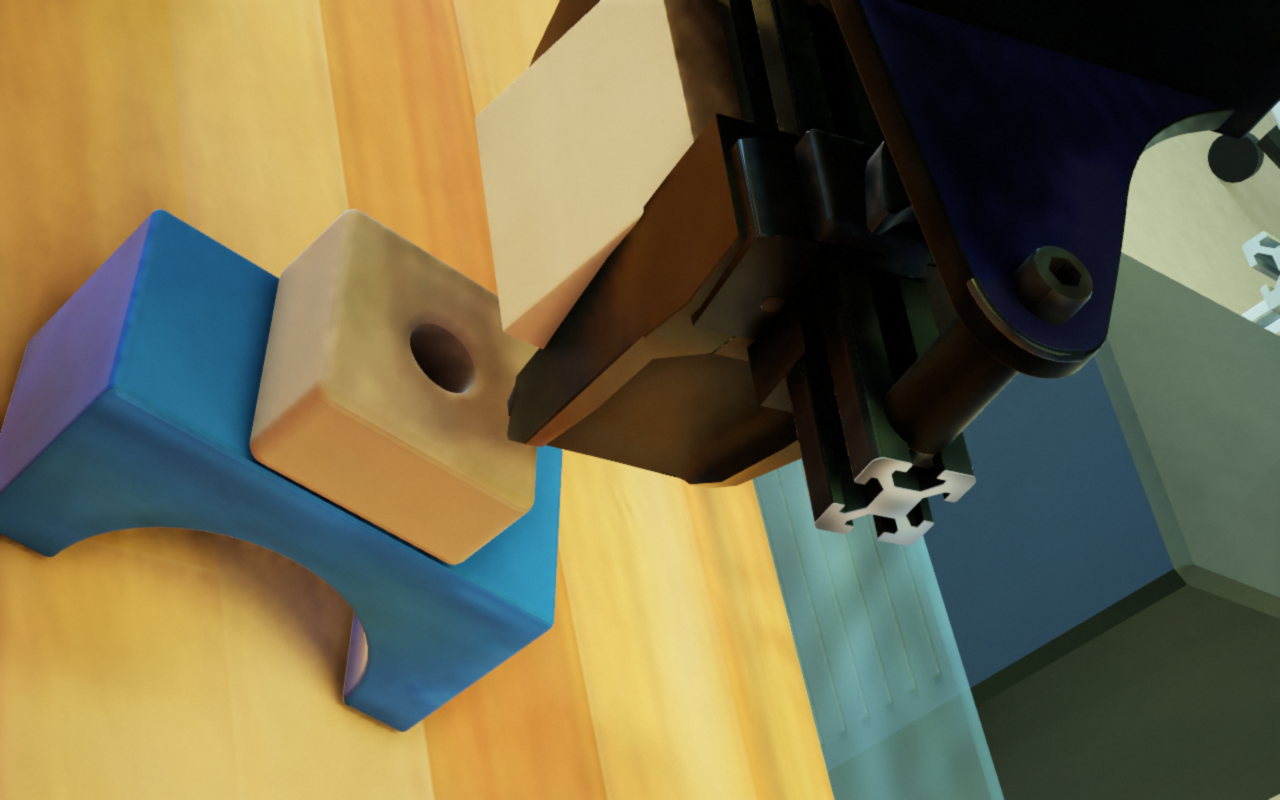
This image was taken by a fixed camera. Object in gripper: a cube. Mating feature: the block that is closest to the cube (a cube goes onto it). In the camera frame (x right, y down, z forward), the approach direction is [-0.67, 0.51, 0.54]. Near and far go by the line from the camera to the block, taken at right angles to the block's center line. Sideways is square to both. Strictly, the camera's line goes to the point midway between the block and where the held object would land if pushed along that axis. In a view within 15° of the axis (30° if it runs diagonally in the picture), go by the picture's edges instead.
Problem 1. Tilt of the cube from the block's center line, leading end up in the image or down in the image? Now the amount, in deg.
0°
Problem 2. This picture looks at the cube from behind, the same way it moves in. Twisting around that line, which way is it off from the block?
Counterclockwise.
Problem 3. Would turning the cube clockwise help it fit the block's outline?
Yes.
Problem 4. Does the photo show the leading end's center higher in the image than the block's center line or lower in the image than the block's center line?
Lower
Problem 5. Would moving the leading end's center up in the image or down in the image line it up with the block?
Up
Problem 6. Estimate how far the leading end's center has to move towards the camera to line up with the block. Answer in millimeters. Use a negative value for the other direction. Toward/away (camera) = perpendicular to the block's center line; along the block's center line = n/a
3
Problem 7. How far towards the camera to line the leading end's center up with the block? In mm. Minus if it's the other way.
3
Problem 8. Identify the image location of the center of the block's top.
(442, 353)
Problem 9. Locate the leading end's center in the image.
(590, 269)
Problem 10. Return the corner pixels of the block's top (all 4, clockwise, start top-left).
(349, 197), (548, 322), (538, 514), (319, 390)
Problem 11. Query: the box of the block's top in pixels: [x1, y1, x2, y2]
[319, 197, 548, 514]
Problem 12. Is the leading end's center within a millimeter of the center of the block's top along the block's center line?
No
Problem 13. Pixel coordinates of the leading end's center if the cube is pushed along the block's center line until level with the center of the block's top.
(473, 368)
